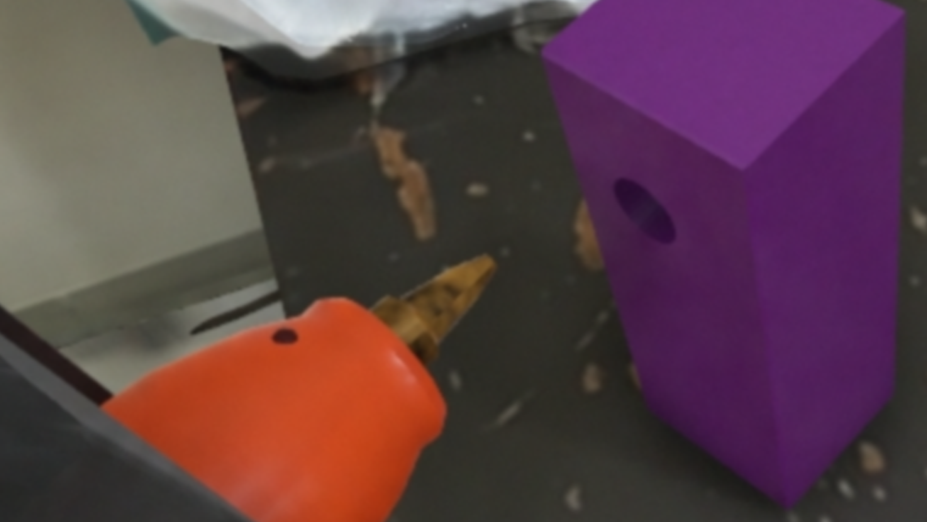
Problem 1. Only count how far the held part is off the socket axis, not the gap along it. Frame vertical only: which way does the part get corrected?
Toward the bottom

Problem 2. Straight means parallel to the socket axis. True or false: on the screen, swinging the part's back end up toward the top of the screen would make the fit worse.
True

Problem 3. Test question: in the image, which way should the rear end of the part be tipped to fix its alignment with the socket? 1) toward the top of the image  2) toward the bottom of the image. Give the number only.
2

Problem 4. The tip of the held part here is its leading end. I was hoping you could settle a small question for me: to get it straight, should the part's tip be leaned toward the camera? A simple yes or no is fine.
Yes
